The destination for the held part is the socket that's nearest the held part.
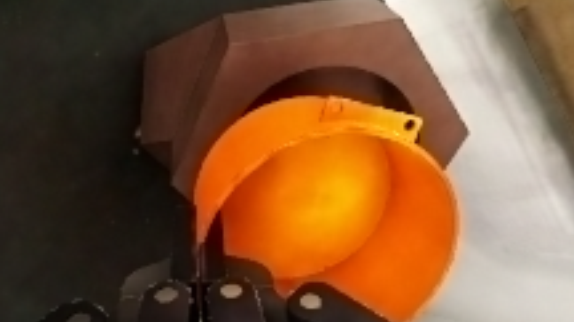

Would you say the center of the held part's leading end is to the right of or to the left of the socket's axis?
left

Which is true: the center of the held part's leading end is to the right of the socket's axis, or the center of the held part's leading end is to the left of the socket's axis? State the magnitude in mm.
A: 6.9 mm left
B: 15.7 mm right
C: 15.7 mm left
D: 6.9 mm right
C

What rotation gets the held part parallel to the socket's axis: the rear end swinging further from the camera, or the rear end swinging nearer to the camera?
further

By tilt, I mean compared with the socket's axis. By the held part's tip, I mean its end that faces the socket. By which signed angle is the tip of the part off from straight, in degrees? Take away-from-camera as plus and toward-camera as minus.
+6°

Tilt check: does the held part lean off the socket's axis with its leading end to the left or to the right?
left

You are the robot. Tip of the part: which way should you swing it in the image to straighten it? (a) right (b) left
a

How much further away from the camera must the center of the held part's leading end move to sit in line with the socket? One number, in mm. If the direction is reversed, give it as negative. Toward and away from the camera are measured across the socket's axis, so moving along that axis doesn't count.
8.9

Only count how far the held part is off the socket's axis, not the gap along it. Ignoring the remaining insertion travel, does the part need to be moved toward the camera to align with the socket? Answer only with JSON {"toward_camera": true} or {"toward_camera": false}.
{"toward_camera": false}
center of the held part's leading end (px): (297, 192)
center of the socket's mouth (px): (324, 158)
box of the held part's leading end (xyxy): [197, 97, 389, 276]
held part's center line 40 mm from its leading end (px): (330, 253)
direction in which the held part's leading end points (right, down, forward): [-0.21, -0.35, 0.91]
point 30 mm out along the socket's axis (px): (343, 200)
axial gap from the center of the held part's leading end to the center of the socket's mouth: 26.6 mm
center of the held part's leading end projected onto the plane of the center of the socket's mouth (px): (284, 156)
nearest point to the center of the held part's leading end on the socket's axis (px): (341, 194)
